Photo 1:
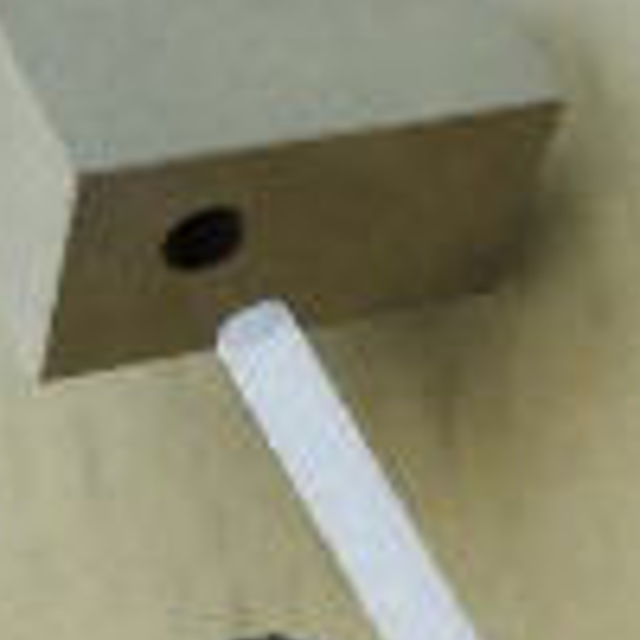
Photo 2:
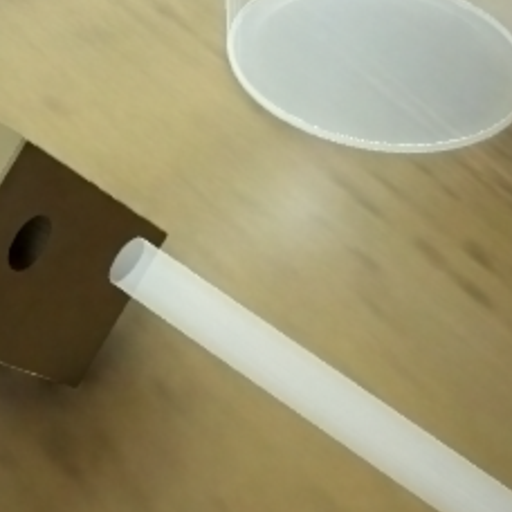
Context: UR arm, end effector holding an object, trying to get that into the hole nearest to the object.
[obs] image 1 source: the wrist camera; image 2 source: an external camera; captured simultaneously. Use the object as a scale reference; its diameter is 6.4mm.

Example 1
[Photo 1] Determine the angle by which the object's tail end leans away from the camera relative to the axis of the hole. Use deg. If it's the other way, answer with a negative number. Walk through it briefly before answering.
Leading end at x=252, y=328
20 mm back along its center line: x=361, y=517
If it were straight, that would be at x=354, y=511
The difference has a component of 9.3 px away from the camera
At about 6.16 px/mm, that's 9.3 / 6.16 = 1.5 mm
Its tail end leans asin(1.5 / 20) = 4° that way, so its leading end points towards the camera
=> 4
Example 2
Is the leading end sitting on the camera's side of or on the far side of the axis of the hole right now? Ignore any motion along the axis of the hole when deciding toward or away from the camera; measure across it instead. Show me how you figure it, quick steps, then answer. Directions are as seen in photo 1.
Photo 1: leading end at x=252, y=328, hole at x=204, y=239
Photo 2: leading end at x=127, y=259, hole at x=29, y=243
Let g be the gap along the axis, d the offset away from photo 1's camera, and s the offset to the right in photo 1
s ≈ -0.1 mm
In photo 1 it looks 8.3 mm out along the axis: 0.8 g + 0.6 d = 8.3
In photo 2 it looks -4.4 mm across the axis (down is positive): 0.86 d - 0.51 s = -4.4
Solving: g = 14.3 mm, d = -5.2 mm
=> camera's side
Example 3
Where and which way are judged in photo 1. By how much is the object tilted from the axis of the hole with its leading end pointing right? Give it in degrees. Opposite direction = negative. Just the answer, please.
-1
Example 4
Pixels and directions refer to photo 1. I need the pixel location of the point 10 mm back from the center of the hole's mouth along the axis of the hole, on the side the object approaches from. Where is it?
x=250, y=322
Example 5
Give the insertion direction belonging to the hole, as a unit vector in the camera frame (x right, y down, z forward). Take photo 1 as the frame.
[-0.47, -0.75, 0.47]
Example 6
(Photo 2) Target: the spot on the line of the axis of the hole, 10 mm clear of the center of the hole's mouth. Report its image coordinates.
x=89, y=280
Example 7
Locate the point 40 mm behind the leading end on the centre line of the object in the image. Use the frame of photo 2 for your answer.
x=406, y=453
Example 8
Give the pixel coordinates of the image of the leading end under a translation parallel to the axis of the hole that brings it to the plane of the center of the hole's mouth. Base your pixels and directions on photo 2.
x=39, y=207
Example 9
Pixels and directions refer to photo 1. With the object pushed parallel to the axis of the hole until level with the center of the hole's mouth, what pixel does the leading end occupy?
x=185, y=208
